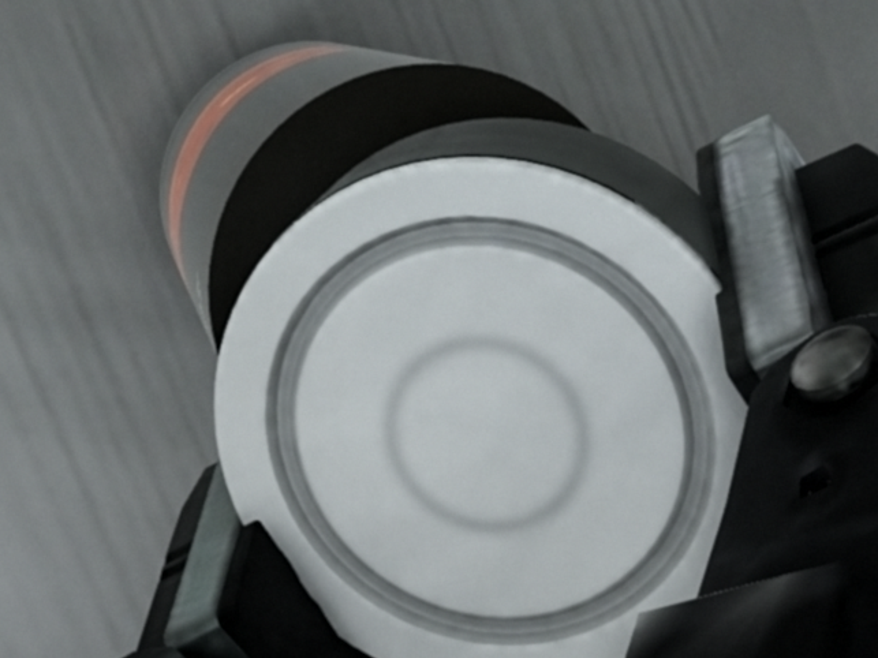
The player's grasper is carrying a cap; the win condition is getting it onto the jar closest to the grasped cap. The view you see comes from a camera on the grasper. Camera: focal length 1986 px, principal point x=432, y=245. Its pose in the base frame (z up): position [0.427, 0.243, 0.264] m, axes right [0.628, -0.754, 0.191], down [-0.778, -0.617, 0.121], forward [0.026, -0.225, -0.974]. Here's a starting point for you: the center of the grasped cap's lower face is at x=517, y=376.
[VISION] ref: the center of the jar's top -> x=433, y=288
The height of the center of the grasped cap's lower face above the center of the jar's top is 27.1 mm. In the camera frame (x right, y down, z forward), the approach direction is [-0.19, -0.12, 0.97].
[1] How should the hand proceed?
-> Tilt the cap's rear end 23° right and 9° up in the image, pivoting on its leading end. Shift the cap 1.2 mm left and 3.0 mm up in the image. Then push it straight on.

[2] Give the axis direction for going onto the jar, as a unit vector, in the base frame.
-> [0.00, 0.00, -1.00]

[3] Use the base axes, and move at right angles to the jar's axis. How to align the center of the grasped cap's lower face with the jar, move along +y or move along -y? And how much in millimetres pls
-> 2.8 mm +y

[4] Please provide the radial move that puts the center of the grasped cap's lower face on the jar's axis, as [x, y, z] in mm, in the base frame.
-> [1.5, 2.8, 0.0]

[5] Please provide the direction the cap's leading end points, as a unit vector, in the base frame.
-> [0.37, -0.21, -0.90]
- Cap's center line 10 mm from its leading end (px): x=492, y=422
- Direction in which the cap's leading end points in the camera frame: [0.22, -0.27, 0.94]
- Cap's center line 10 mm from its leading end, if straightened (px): x=549, y=402
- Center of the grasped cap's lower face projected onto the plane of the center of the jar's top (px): x=447, y=320
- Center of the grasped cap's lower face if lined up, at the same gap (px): x=501, y=338
